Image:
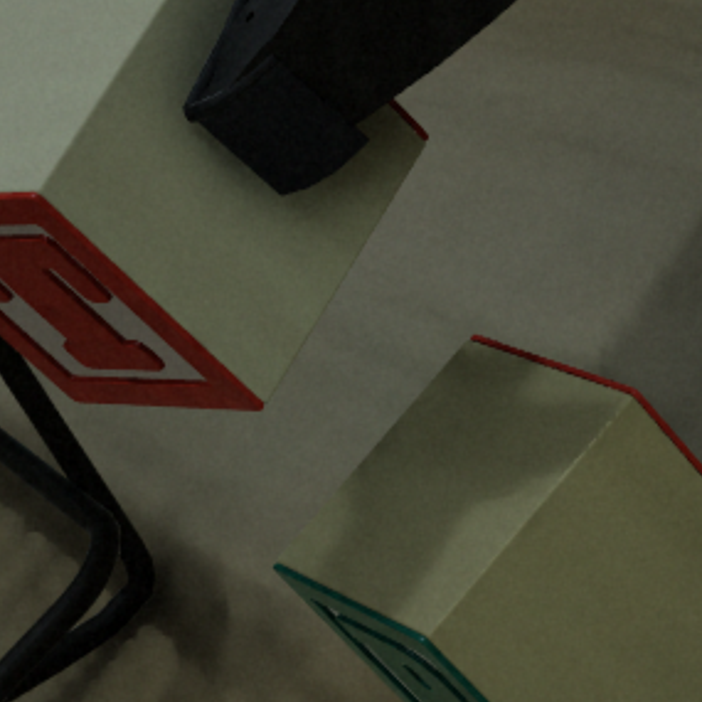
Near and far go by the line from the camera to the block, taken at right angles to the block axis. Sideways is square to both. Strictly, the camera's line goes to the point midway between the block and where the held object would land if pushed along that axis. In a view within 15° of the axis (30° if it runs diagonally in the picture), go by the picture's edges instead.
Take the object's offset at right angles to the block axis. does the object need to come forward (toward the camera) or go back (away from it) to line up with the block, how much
forward, 6.2 mm

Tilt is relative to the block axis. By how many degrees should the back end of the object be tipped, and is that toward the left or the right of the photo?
3°, toward the right.

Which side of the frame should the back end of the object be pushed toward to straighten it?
Right

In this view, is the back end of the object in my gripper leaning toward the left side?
Yes

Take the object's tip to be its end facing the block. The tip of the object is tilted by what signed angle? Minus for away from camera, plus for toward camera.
-2°

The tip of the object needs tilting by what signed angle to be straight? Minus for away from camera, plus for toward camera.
+2°

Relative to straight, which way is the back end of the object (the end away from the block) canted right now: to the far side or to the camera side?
Camera side

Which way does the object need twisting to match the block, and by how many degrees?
Clockwise, 13°

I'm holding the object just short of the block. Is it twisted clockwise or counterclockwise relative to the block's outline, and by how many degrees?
Counterclockwise, 13 degrees.
